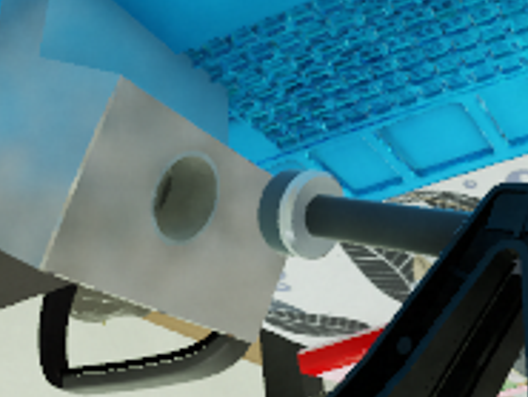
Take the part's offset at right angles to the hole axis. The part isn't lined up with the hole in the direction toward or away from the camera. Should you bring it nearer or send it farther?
Nearer
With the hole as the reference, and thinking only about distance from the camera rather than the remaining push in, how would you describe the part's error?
Further from the camera than the target
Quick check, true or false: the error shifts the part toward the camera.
False
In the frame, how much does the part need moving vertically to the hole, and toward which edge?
3.9 mm, toward the bottom edge
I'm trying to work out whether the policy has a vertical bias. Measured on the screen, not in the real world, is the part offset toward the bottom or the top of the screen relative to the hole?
Top
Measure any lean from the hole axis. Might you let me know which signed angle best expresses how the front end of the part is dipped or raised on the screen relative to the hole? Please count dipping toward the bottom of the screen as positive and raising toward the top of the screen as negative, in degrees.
+6°
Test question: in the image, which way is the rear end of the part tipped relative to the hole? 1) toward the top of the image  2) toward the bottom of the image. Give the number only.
1
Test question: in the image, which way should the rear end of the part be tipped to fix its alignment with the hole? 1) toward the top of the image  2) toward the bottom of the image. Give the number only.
2
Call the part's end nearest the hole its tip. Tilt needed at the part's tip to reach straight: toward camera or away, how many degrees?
Toward, 9°
